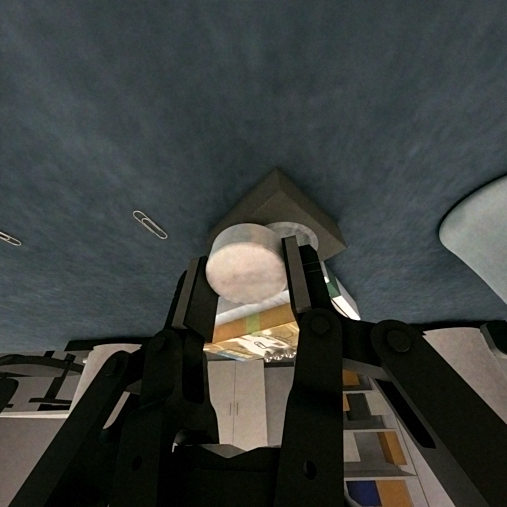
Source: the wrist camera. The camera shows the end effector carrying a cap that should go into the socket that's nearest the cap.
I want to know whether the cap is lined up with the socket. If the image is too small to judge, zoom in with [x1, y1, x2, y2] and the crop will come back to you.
[150, 110, 360, 320]
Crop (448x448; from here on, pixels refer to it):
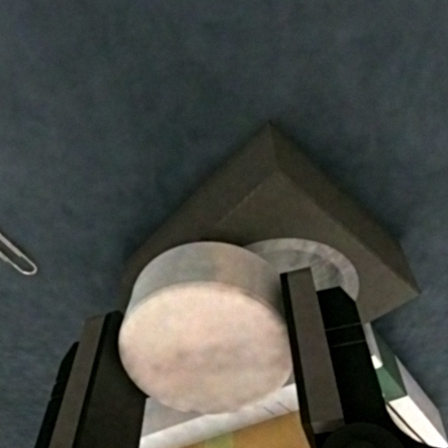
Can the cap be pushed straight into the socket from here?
No. Tilt the cap's rear end 3.1° right and 13.5° away from the camera, pivoting on its leading end. Move the cap 0.0184 m right and 0.0171 m away from the camera. Then push it straight in.
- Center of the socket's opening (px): [277, 299]
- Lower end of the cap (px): [211, 312]
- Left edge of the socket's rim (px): [209, 305]
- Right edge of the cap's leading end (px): [292, 308]
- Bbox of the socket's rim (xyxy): [209, 249, 346, 339]
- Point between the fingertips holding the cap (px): [207, 333]
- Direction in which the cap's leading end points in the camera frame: [0.05, -0.60, 0.80]
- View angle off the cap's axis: 37.8°
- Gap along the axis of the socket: 0.0171 m
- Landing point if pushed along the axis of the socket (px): [211, 265]
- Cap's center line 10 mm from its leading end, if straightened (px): [212, 344]
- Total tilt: 13.8°
